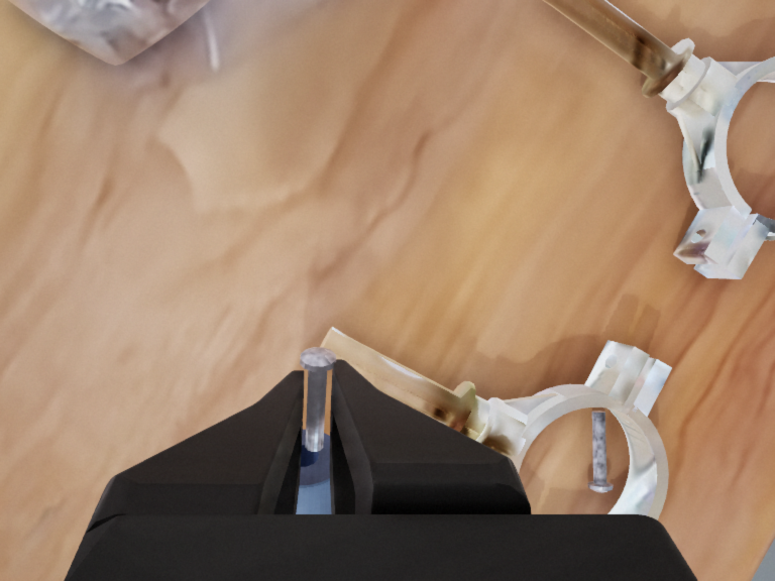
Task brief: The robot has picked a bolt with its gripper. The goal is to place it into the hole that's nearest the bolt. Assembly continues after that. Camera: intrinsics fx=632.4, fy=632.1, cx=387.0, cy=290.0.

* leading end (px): [314, 445]
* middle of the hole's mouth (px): [301, 455]
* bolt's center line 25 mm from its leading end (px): [318, 362]
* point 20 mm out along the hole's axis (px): [303, 391]
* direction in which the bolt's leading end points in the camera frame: [-0.09, 0.89, 0.45]
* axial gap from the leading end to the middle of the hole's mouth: 7.0 mm
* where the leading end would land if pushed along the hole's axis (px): [313, 467]
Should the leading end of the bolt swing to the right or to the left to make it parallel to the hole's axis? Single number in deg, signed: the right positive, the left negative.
0
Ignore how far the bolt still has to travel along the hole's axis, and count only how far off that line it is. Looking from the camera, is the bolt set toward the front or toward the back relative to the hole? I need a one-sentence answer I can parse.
It is set toward the front.
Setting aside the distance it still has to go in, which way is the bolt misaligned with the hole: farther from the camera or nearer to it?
Nearer
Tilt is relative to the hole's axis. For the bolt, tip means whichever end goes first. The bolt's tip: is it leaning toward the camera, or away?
away
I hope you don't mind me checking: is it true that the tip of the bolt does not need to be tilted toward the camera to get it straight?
No
